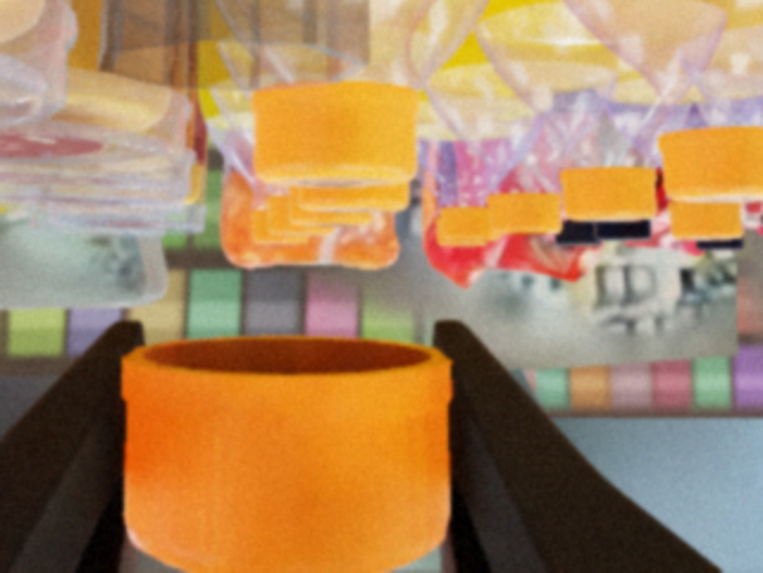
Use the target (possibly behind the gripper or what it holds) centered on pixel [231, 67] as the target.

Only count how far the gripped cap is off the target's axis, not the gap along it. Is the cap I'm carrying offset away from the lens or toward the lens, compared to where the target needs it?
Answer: It's offset away from the lens.

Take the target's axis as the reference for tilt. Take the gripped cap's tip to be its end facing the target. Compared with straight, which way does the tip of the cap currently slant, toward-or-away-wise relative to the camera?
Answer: Toward the camera

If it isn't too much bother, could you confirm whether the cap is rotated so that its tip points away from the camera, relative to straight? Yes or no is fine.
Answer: No

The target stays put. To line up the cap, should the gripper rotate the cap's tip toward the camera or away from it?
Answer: Rotate the tip 3° away from the camera.

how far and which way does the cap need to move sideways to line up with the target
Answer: 5.6 mm left

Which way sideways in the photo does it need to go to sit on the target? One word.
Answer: left
